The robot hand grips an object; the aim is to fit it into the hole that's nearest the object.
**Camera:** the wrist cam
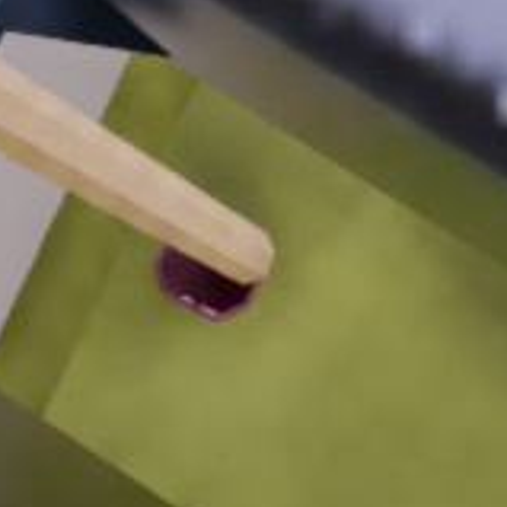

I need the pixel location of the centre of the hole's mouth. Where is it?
(210, 263)
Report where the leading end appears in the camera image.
(242, 252)
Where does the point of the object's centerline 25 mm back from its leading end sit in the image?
(77, 155)
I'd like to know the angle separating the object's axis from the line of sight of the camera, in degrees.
29°
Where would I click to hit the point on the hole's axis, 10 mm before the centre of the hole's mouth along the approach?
(154, 235)
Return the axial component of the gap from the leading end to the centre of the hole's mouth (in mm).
2.4 mm
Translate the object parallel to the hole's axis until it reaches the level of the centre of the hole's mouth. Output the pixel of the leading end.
(254, 259)
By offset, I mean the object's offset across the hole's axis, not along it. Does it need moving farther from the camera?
Yes.
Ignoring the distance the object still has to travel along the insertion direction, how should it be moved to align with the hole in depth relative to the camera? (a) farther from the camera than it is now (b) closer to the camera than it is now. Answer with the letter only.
a
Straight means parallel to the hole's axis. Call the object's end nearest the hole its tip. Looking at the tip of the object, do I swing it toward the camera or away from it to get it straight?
Away
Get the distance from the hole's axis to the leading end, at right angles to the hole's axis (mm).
3.8 mm
